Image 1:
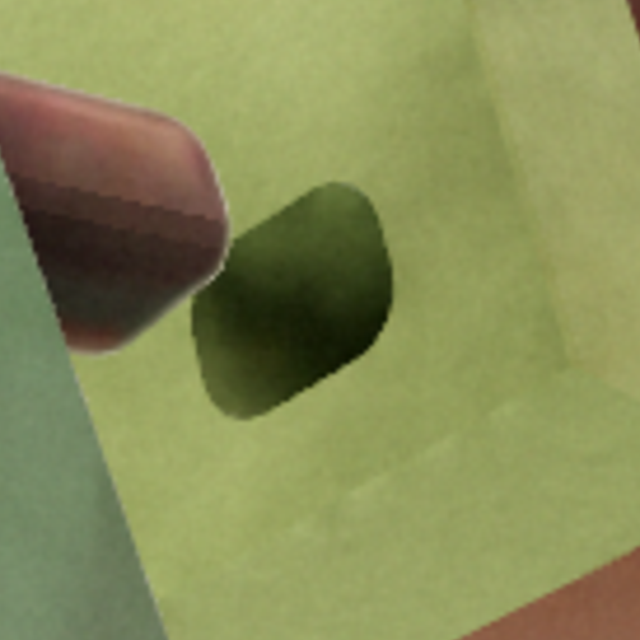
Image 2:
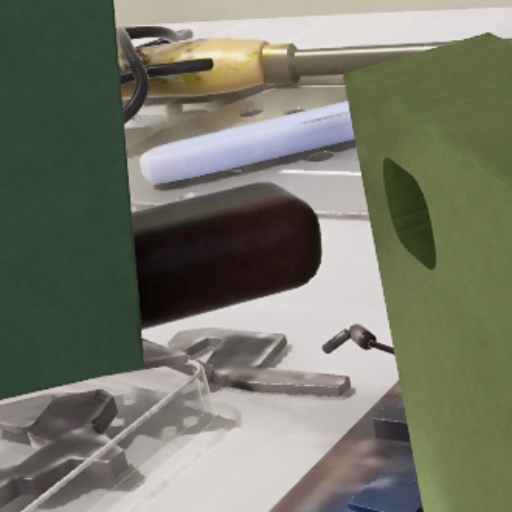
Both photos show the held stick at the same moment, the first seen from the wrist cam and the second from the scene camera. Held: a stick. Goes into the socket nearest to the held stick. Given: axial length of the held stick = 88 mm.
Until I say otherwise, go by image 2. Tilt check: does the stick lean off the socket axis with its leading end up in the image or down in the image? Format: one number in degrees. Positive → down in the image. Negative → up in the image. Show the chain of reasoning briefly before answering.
Leading end at [306, 226]
10 mm back along its center line: [224, 247]
If it were straight, that would be at [222, 252]
The difference has a component of 4.1 px up in the image
At about 9.07 px/mm, that's 4.1 / 9.07 = 0.5 mm
Its back end leans asin(0.5 / 10) = 3° that way, so its leading end points down in the image
So: 3

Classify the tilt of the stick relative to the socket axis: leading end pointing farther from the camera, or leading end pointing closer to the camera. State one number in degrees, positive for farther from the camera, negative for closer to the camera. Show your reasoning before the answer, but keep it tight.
Leading end at [306, 226]
10 mm back along its center line: [224, 247]
If it were straight, that would be at [222, 252]
The difference has a component of 2.3 px closer to the camera
At about 1.39 px/mm, that's 2.3 / 1.39 = 1.7 mm
Its back end leans asin(1.7 / 10) = 10° that way, so its leading end points farther from the camera
So: 10
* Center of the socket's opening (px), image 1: [288, 300]
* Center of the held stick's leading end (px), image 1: [170, 245]
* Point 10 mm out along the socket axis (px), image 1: [168, 244]
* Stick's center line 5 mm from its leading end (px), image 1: [98, 230]
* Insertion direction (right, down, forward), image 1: [0.72, 0.33, 0.61]
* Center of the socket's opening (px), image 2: [408, 213]
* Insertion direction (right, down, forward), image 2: [0.93, -0.30, 0.20]
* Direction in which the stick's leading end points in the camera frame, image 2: [0.90, -0.24, 0.36]
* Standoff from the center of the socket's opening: 11.7 mm
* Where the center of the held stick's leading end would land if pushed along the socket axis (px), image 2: [402, 197]
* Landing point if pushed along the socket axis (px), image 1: [312, 311]
